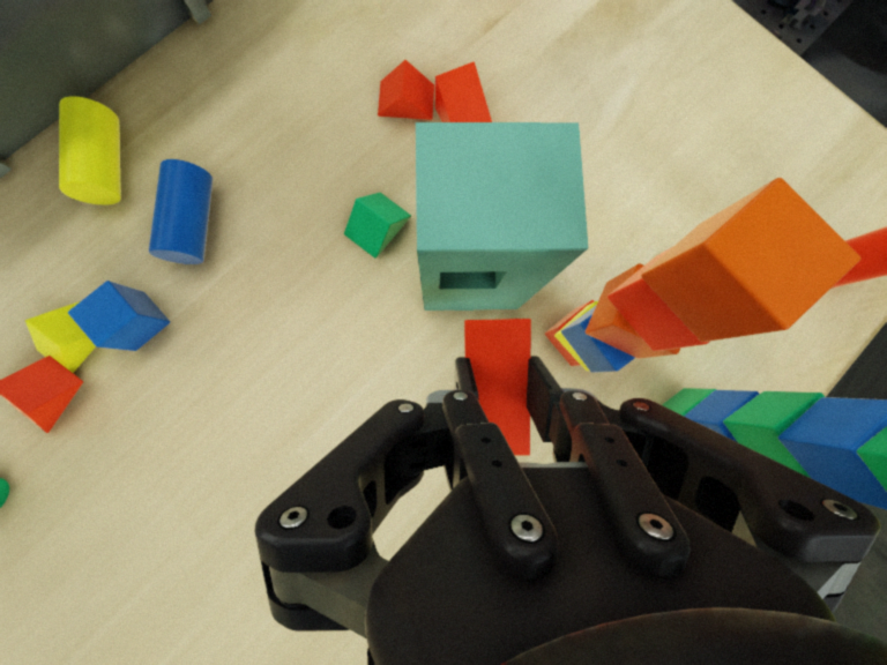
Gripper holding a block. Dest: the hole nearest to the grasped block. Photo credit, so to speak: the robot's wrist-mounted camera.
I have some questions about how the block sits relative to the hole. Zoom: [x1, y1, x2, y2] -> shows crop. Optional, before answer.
[350, 220, 620, 490]
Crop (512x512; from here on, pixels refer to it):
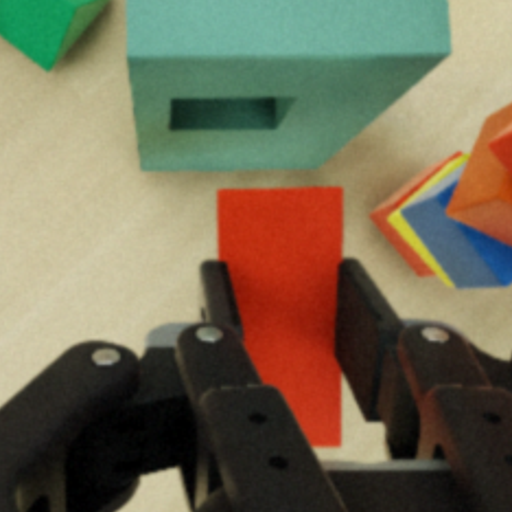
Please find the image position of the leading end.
(274, 207)
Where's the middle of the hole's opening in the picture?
(228, 115)
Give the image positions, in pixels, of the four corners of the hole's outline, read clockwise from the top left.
(171, 98), (298, 97), (276, 129), (169, 130)
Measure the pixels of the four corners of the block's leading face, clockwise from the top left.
(216, 188), (343, 186), (324, 224), (216, 225)
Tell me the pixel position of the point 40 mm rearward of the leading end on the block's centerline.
(282, 369)
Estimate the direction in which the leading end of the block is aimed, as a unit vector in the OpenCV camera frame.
[0.00, -0.95, 0.32]
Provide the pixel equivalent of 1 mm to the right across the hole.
3.8
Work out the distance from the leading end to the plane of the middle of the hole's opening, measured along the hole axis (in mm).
24.8 mm
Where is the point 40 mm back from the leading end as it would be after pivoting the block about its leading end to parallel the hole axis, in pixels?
(281, 369)
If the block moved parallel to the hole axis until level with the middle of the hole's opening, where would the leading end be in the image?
(271, 112)
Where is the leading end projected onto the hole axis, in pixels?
(231, 209)
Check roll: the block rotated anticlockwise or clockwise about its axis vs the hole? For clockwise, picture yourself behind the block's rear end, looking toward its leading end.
Anticlockwise
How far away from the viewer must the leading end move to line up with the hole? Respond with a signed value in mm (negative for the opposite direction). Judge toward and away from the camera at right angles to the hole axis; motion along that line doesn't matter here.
0.9
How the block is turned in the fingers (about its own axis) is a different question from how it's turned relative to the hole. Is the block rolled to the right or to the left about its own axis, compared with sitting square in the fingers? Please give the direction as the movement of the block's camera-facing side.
Left
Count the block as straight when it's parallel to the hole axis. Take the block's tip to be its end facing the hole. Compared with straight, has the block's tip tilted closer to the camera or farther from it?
Farther from the camera.
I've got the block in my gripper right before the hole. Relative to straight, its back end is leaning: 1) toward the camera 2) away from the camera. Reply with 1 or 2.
1
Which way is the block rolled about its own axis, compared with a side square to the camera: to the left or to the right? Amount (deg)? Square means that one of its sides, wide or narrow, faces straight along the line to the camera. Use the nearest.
Right, 5°
